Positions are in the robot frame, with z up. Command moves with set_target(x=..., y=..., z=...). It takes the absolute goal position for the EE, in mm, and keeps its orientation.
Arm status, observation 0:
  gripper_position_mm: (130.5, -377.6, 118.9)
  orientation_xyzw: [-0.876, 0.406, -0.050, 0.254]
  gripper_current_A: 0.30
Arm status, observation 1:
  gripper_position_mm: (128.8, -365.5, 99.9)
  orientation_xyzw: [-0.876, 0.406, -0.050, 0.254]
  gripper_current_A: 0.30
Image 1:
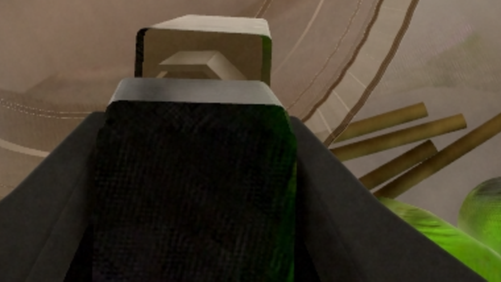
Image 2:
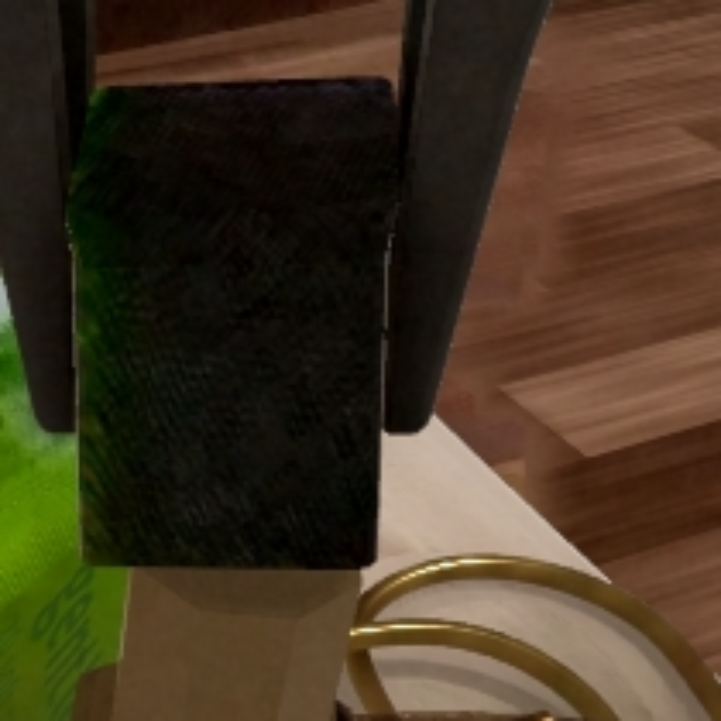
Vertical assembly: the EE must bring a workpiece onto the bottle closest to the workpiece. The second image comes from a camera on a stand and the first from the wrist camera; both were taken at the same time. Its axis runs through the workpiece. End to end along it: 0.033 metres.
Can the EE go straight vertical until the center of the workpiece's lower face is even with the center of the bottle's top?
set_target(x=128.8, y=-365.5, z=96.2)
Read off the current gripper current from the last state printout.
0.30 A
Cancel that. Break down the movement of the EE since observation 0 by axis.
(-1.7, 12.1, -19.0)
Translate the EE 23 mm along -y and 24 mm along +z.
set_target(x=128.8, y=-388.5, z=123.9)
